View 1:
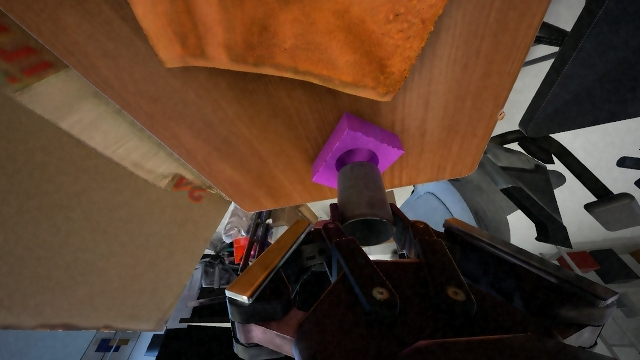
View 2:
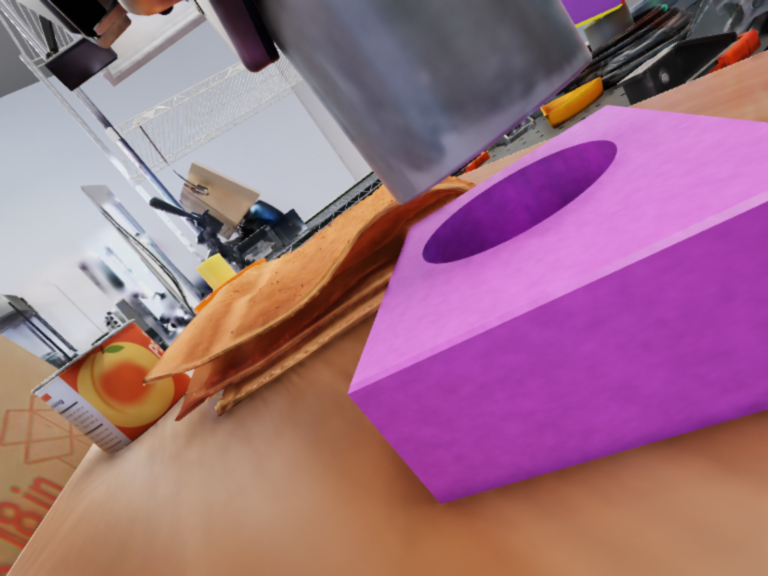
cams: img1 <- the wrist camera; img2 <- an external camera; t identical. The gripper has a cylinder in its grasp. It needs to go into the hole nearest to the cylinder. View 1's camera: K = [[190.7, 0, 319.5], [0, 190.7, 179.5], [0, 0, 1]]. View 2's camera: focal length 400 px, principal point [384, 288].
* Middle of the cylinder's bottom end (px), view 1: [358, 177]
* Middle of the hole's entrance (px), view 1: [356, 164]
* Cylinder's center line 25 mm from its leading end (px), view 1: [361, 196]
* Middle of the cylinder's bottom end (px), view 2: [485, 139]
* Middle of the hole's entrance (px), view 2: [507, 201]
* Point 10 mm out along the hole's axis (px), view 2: [484, 162]
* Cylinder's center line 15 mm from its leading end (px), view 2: [441, 74]
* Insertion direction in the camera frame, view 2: [0.57, 0.77, 0.27]
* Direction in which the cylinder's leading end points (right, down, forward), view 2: [0.61, 0.77, 0.19]
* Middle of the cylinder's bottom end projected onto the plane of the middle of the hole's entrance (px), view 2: [519, 199]
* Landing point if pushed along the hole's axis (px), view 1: [357, 167]
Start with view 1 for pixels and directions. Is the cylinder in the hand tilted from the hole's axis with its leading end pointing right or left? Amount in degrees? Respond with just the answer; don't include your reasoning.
1° right
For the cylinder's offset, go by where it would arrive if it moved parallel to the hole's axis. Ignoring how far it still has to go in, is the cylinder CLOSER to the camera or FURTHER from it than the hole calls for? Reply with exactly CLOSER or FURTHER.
FURTHER
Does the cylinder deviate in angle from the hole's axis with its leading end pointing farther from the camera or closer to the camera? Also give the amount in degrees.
5° farther
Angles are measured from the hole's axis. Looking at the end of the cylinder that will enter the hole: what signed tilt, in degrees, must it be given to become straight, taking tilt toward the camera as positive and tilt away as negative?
5°
